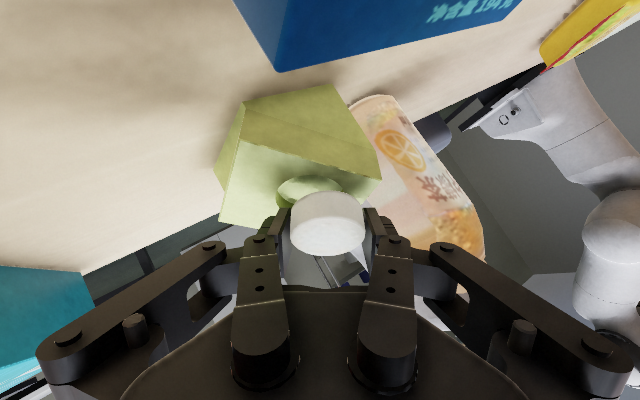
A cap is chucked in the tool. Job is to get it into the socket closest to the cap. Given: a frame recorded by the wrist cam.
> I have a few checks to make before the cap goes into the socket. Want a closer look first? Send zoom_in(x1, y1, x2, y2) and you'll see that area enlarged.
zoom_in(260, 110, 460, 310)
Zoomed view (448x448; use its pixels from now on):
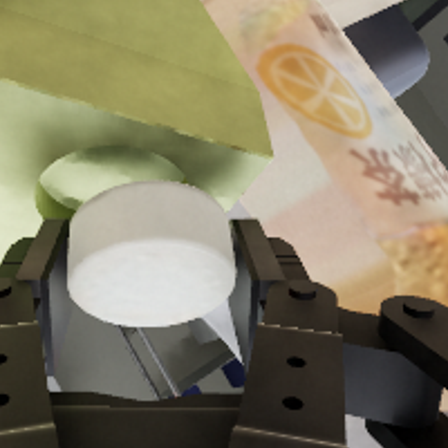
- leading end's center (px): (148, 230)
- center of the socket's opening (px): (112, 199)
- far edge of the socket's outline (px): (115, 244)
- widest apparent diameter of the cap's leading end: 159 px
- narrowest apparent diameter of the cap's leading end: 94 px
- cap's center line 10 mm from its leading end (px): (150, 264)
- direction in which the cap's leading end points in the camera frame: [-0.03, -0.78, 0.62]
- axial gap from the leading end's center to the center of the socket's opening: 11.6 mm
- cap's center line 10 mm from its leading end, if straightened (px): (150, 264)
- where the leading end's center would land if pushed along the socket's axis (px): (146, 193)
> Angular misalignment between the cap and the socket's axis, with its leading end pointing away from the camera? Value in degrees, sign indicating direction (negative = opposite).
-1
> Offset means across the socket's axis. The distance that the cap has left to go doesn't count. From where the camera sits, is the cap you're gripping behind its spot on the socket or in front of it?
In front
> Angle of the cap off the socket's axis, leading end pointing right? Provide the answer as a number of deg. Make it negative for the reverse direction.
0
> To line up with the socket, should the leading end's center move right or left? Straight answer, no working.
left
